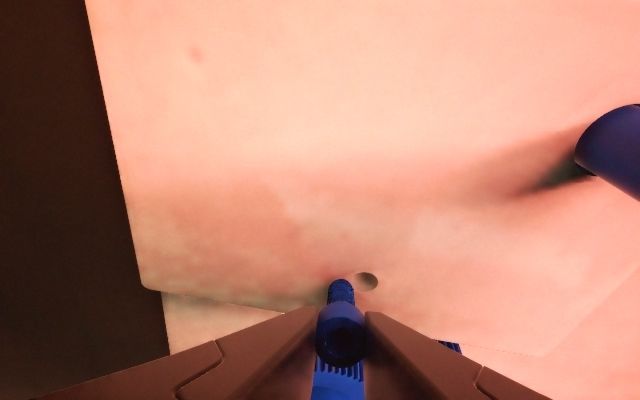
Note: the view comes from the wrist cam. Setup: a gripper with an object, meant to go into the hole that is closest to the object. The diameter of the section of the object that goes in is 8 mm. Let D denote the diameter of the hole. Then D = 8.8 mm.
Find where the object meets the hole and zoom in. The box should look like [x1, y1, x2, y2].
[250, 240, 410, 400]
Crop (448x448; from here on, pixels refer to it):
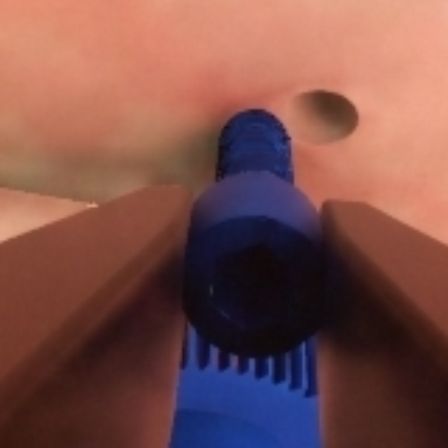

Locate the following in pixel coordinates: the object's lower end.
[254, 143]

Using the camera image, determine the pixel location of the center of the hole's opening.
[318, 119]

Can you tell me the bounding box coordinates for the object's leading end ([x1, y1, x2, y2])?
[219, 109, 290, 176]

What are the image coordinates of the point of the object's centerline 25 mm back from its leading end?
[253, 268]

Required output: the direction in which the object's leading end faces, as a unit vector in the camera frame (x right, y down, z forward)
[0.07, -0.12, 0.99]

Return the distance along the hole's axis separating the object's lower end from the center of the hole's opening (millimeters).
4 mm

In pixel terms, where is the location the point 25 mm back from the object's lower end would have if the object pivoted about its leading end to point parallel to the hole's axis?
[252, 365]

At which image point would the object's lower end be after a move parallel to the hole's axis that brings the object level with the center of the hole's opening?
[255, 119]

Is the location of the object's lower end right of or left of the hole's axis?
Left

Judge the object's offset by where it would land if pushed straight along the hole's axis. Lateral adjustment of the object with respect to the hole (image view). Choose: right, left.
Right

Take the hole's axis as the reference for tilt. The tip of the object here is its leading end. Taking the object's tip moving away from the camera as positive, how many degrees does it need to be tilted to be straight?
-24.8°

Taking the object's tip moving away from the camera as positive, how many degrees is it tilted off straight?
24.8°
